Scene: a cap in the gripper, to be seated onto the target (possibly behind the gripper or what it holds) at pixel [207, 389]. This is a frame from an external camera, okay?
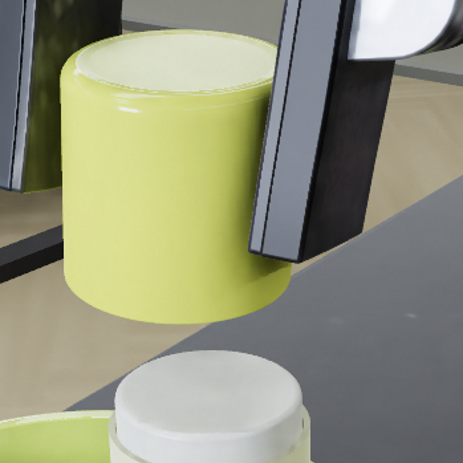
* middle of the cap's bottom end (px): (176, 271)
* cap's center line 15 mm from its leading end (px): (178, 168)
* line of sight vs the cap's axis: 63.5°
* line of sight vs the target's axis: 61.9°
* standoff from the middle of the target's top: 13 mm
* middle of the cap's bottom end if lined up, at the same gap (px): (204, 300)
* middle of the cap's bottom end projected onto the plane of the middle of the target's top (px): (179, 356)
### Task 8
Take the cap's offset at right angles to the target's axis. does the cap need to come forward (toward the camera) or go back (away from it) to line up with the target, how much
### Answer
forward, 10 mm
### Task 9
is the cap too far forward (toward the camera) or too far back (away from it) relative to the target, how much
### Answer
too far back, 10 mm
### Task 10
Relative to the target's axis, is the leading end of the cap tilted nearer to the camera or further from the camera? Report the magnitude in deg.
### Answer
further, 3.5°
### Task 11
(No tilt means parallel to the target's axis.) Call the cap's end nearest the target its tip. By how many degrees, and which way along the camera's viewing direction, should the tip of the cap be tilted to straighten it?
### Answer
3.5° toward the camera
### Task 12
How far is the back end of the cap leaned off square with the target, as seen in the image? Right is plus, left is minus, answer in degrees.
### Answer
2.9°
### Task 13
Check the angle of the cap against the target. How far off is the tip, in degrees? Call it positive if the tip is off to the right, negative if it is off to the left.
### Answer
-2.9°
